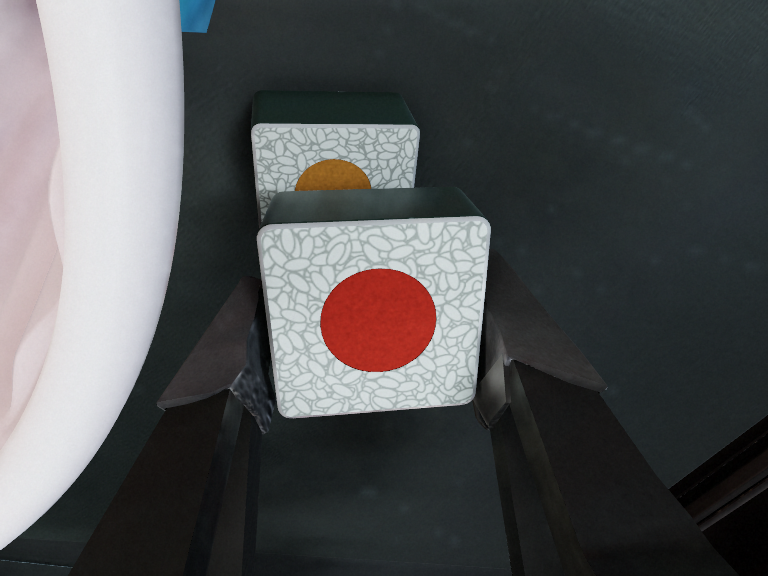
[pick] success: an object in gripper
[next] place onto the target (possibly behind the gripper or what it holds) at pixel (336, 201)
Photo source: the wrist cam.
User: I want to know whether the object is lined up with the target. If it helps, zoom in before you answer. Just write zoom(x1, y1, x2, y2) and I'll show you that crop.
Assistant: zoom(160, 50, 590, 480)
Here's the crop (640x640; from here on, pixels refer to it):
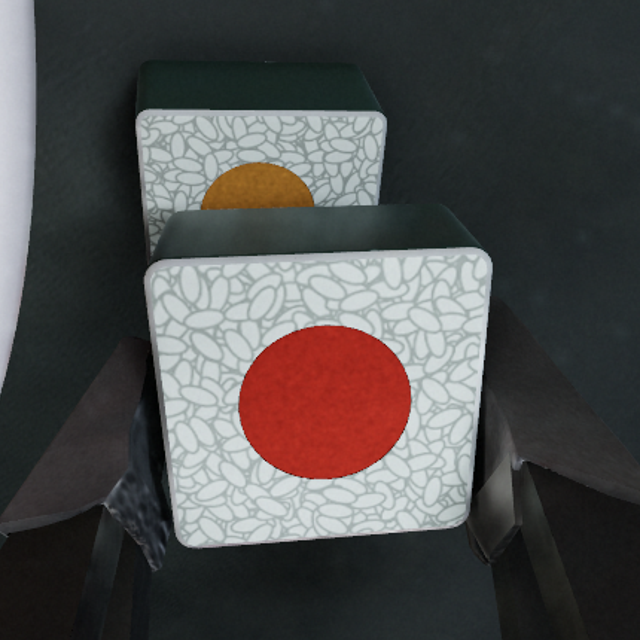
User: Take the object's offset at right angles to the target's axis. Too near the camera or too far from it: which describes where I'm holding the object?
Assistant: Too far from it.
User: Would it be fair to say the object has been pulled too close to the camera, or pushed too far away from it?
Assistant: pushed
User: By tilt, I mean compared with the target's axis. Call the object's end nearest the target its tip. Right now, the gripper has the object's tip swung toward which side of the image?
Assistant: Right
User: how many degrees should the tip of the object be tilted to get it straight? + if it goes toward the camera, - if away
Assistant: +16°
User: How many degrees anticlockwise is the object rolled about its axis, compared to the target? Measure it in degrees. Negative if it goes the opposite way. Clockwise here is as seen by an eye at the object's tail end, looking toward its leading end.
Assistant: +3
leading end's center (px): [314, 337]
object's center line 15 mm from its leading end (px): [319, 384]
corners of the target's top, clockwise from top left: [131, 110], [391, 111], [367, 317], [151, 326]
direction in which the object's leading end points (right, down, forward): [-0.07, -0.40, 0.91]
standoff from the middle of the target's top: 23.9 mm
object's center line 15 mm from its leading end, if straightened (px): [331, 410]
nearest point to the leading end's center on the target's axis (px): [280, 314]
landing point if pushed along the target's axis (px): [292, 247]
